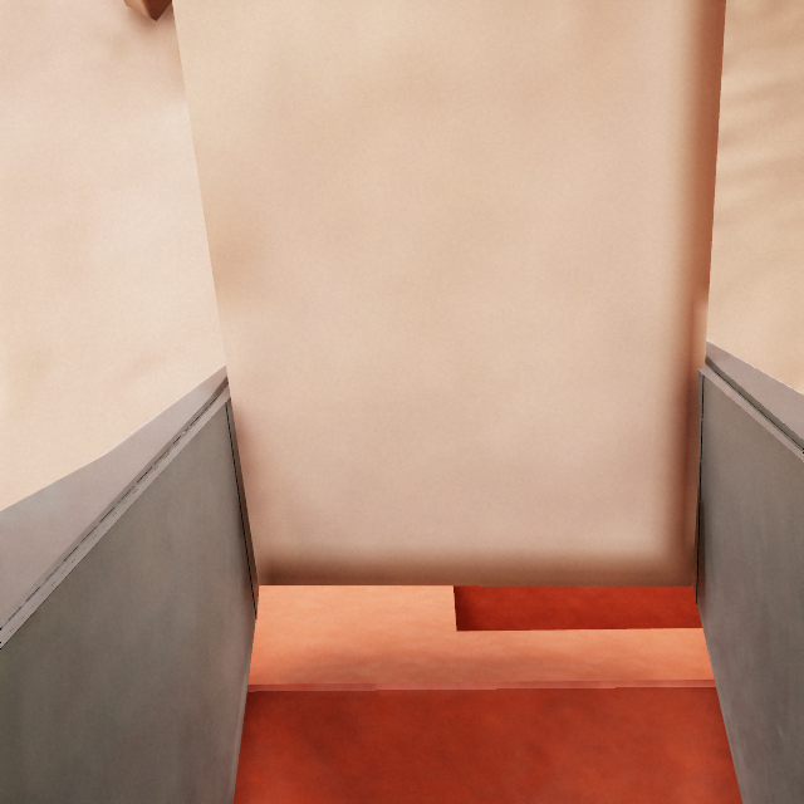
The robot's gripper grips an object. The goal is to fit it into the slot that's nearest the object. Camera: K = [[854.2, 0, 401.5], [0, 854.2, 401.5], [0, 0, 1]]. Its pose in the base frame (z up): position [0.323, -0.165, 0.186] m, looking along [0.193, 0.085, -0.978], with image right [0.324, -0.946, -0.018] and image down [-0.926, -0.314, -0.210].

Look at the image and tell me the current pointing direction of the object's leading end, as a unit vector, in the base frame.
[-0.88, -0.34, -0.33]
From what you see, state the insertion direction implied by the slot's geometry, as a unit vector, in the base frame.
[-0.88, -0.32, -0.34]
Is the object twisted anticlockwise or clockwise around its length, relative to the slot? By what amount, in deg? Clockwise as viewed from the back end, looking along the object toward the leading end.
2 degrees clockwise
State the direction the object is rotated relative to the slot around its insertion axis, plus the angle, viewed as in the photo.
clockwise, 2°
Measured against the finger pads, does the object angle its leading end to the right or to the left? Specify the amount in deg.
1 degree left
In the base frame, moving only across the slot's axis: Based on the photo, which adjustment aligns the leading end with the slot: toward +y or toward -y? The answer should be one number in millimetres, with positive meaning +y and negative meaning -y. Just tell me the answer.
-19.9
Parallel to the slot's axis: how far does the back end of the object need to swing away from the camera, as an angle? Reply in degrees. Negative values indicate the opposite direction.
-1
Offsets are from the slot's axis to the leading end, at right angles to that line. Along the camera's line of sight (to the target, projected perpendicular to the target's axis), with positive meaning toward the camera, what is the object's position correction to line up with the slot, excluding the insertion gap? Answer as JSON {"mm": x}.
{"mm": -23.3}
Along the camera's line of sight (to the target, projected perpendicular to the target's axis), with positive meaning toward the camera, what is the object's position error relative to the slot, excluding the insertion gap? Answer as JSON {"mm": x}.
{"mm": 23.3}
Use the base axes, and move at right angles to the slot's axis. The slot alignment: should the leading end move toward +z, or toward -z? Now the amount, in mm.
18.2 mm -z
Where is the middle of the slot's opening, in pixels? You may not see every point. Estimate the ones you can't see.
(642, 602)
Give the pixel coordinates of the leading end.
(471, 570)
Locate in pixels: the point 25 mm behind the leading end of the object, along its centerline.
(462, 336)
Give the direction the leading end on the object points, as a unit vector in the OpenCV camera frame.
[0.05, 0.99, 0.12]
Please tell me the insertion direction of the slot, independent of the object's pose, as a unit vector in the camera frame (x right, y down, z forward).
[0.03, 0.99, 0.14]
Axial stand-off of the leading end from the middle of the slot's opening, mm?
11.7 mm
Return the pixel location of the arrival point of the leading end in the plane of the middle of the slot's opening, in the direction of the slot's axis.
(472, 673)
